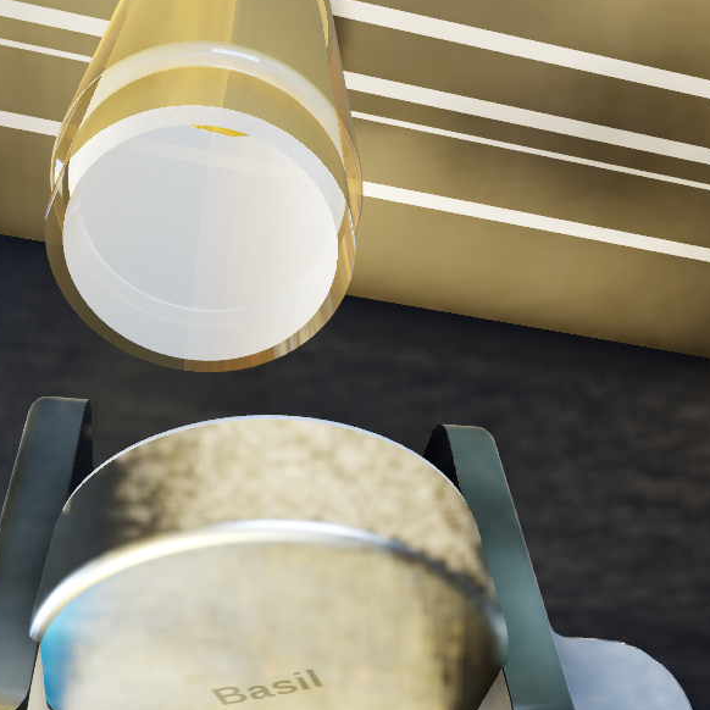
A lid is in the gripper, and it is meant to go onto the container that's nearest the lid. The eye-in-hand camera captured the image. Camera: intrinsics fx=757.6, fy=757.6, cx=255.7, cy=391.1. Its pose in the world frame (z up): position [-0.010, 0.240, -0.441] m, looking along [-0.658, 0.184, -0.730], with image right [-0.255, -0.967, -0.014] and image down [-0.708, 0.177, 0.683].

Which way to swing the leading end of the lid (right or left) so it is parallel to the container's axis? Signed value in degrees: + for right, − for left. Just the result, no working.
0.8
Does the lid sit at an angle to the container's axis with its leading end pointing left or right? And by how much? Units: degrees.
0.8° left
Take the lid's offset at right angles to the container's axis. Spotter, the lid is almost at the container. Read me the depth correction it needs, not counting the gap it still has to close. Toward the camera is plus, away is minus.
+14.5 mm
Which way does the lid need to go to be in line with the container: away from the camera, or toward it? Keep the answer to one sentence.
It needs to go toward the camera.
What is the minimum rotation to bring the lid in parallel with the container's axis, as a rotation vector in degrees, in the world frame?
[-2, -3, 0]
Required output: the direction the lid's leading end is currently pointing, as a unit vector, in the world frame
[-0.05, 0.03, -1.00]
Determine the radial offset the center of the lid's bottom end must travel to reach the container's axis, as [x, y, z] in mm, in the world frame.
[16.7, 4.3, 0.0]
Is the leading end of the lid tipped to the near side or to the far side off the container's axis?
far side
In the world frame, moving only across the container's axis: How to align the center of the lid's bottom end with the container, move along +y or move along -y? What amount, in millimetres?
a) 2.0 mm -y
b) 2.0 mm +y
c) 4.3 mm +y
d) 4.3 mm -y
c
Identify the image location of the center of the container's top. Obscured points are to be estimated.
[206, 211]
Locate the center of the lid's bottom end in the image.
[265, 568]
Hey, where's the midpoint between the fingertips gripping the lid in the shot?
[256, 451]
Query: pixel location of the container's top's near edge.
[210, 53]
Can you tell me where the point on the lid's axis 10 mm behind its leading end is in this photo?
[266, 654]
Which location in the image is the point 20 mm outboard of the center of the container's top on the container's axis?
[196, 297]
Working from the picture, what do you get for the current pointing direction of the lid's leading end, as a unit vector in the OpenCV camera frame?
[0.00, -0.64, 0.76]
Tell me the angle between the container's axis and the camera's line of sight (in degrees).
30.0
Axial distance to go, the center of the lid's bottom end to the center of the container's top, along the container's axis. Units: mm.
47.5 mm
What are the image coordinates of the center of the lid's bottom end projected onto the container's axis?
[175, 474]
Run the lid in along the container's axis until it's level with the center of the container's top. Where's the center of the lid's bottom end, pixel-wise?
[266, 300]
